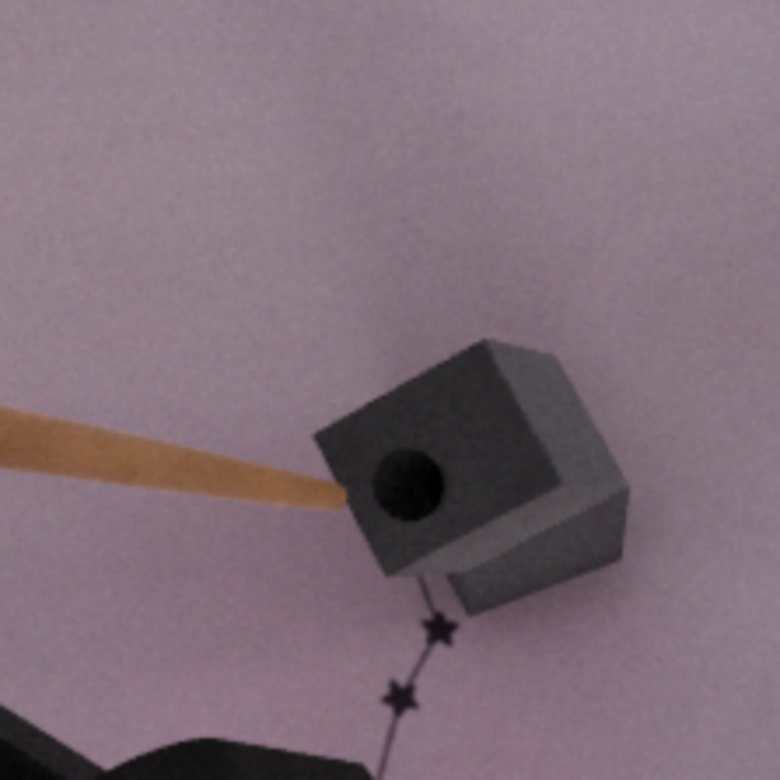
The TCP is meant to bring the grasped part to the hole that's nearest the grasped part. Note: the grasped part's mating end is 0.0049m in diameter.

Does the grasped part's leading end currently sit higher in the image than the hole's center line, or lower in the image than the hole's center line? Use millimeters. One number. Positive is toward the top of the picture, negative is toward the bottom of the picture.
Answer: -2.0
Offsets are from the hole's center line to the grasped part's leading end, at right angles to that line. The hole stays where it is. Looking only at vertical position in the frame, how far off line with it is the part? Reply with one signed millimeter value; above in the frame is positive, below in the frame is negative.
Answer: -2.0 mm
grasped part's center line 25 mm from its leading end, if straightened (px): [273, 496]
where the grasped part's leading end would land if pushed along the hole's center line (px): [366, 498]
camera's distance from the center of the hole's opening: 34.0 cm
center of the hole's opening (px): [407, 484]
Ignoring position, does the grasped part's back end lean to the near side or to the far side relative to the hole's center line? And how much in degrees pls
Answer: 1° to the far side
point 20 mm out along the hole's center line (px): [363, 483]
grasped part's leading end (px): [336, 497]
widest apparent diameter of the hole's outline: 75 px
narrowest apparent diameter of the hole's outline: 70 px
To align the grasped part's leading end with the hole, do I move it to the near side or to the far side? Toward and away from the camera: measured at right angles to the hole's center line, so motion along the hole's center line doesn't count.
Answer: near side
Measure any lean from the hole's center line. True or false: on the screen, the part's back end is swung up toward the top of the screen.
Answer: True
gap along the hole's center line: 13.0 mm
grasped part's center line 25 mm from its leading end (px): [269, 485]
